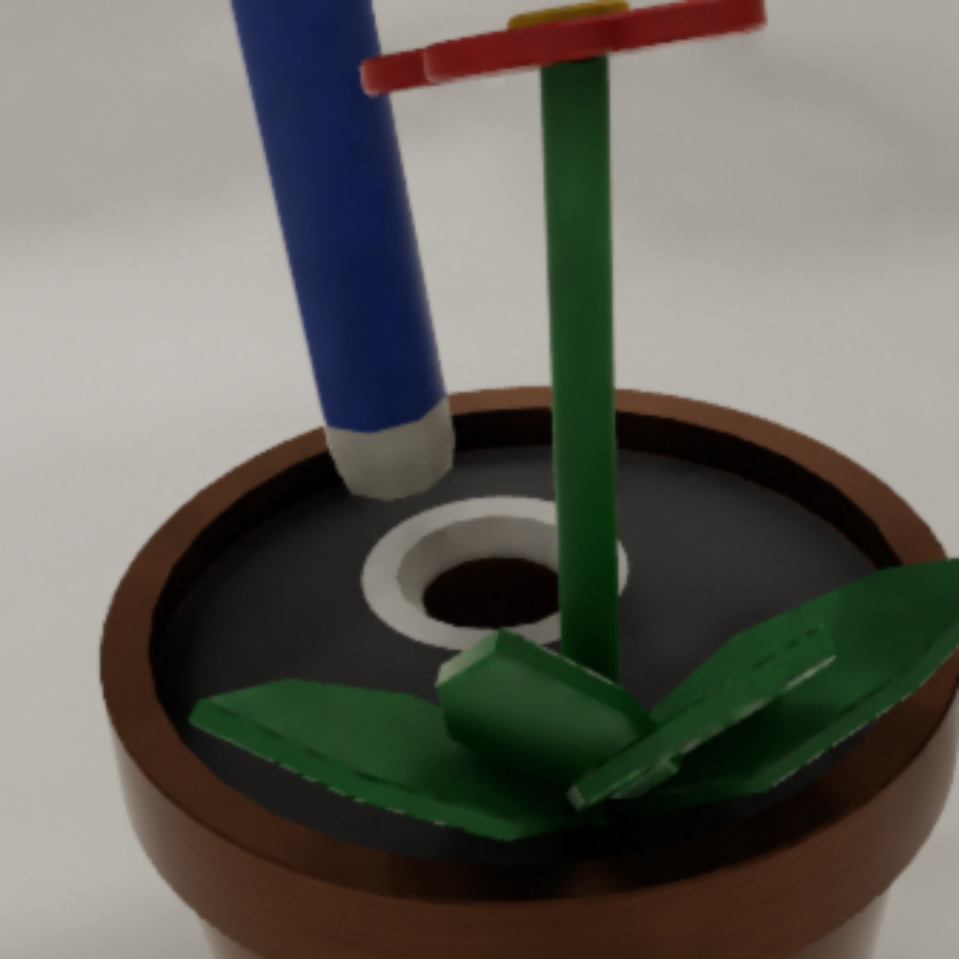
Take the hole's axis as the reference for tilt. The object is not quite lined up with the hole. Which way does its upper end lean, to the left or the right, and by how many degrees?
To the left, 6.1°
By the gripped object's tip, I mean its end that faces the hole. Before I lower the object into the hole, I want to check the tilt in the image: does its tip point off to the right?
Yes
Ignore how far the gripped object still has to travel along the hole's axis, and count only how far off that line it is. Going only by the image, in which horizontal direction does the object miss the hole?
Leftward
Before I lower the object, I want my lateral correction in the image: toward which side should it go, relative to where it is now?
The right.
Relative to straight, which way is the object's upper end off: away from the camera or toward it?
Its upper end is off away from the camera.
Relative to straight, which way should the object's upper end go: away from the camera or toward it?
Its upper end should go toward the camera.
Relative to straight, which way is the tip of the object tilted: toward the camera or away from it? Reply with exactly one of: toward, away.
toward
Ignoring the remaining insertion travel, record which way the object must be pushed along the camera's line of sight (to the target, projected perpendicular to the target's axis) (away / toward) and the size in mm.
Toward, 6.3 mm
